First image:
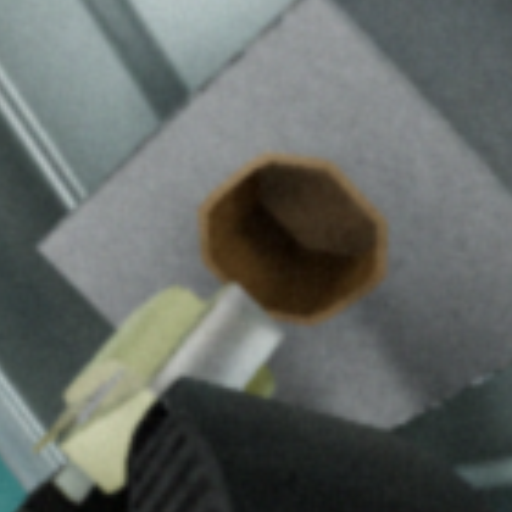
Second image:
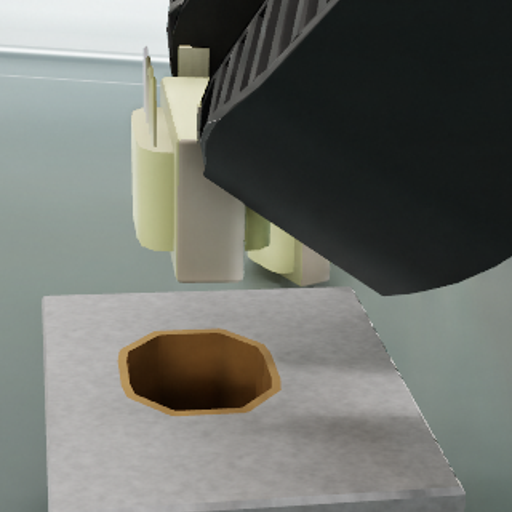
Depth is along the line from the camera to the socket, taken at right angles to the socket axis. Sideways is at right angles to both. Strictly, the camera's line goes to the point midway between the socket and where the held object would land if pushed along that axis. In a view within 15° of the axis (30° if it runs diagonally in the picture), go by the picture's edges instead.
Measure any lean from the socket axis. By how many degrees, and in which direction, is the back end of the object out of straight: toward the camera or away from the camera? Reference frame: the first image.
5.1°, away from the camera
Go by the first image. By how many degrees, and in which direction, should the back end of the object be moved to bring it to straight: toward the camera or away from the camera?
5.1°, toward the camera
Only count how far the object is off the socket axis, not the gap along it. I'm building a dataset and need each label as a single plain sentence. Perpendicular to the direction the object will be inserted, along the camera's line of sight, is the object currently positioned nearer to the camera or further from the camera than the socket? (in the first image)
It is positioned further from the camera.
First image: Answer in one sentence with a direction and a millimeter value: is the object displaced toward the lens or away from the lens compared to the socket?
It is displaced 1.6 mm away from the lens.
